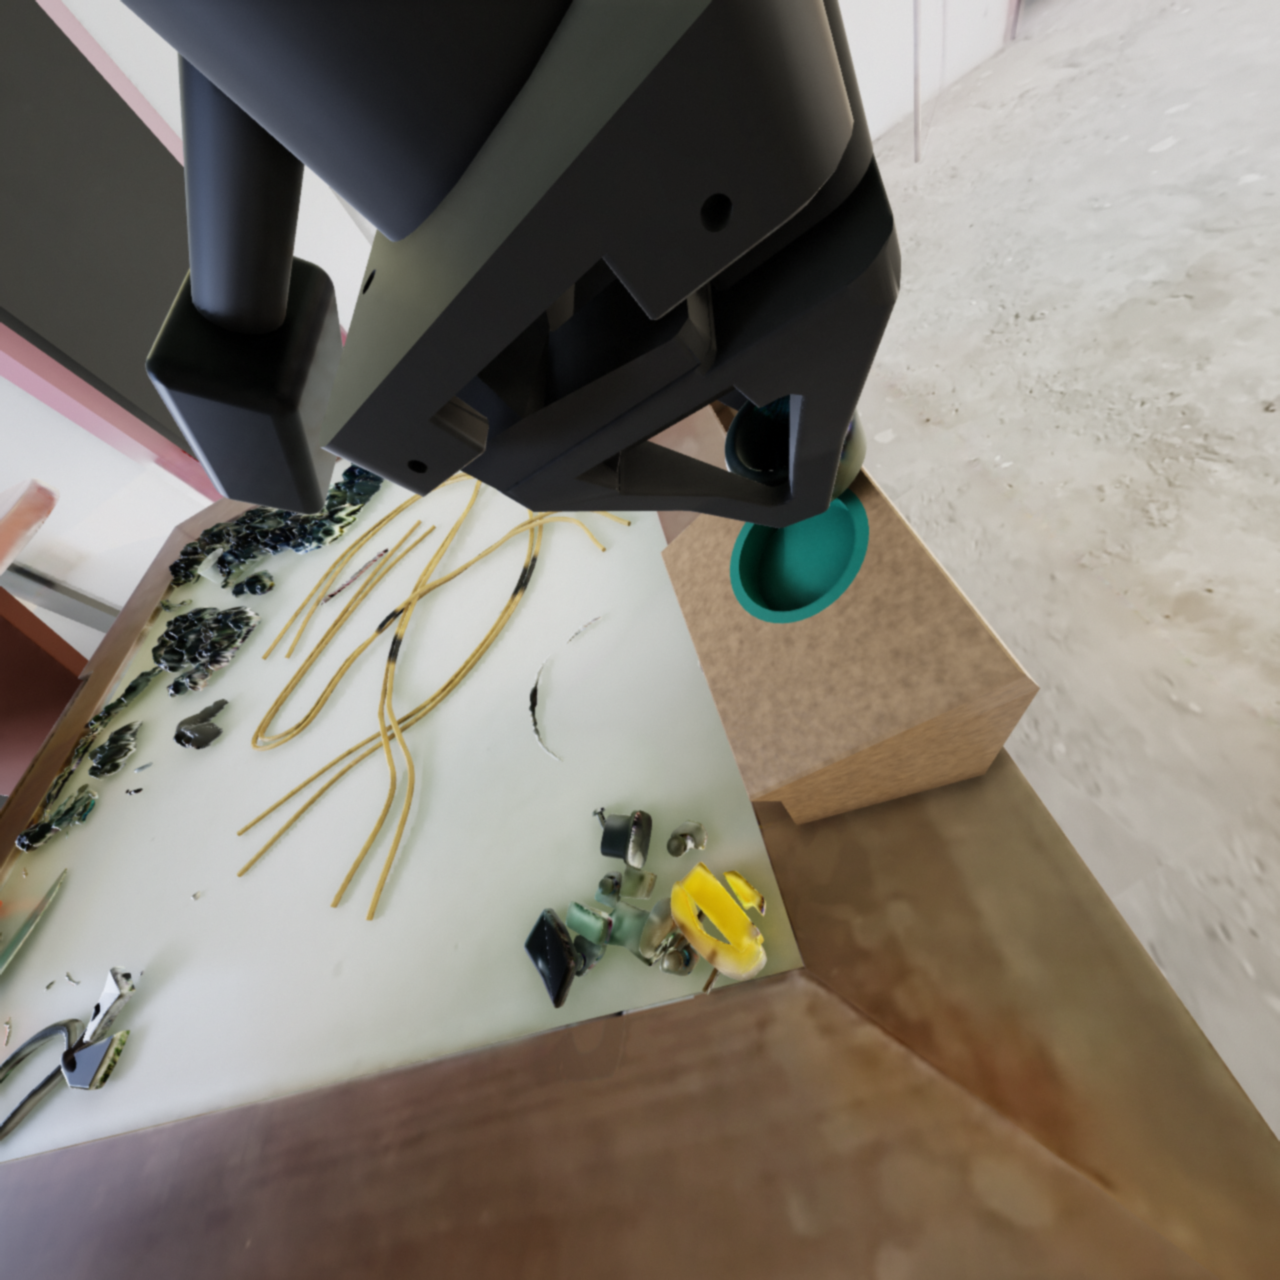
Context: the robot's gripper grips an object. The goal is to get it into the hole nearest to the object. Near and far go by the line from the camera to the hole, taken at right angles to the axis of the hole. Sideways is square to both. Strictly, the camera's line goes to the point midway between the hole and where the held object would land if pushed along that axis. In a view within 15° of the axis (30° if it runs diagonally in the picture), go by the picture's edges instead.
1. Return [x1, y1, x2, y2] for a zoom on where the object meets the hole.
[580, 250, 1050, 720]
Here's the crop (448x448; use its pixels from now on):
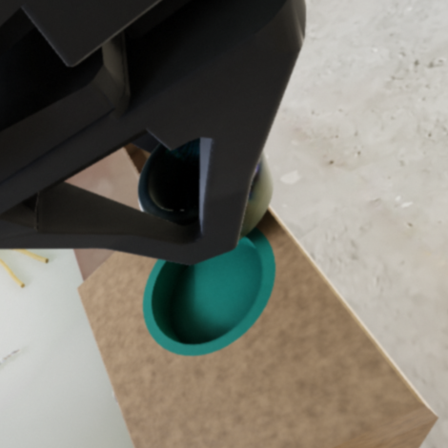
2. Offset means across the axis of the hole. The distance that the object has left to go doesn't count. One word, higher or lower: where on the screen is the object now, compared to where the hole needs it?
higher
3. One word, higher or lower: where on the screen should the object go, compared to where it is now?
lower
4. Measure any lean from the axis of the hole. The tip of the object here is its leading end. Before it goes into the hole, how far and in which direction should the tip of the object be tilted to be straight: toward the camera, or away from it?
6° toward the camera
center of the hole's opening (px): (201, 286)
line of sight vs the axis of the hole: 38°
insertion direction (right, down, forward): [0.72, 0.22, 0.65]
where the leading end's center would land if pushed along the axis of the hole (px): (219, 211)
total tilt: 10°
